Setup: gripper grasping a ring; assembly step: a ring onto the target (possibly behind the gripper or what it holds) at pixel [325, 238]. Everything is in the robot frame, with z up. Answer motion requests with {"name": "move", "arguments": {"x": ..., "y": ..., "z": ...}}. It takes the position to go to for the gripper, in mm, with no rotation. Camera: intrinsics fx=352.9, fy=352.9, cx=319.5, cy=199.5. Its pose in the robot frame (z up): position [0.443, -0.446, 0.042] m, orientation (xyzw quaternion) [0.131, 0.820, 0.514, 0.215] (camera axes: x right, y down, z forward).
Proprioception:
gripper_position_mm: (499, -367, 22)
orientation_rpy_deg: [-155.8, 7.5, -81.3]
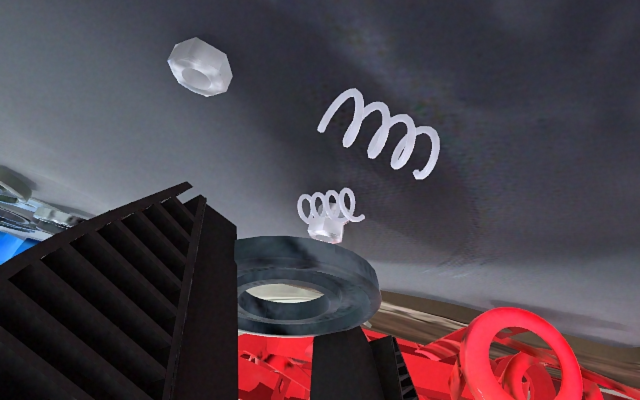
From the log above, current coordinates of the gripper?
(499, -367, 22)
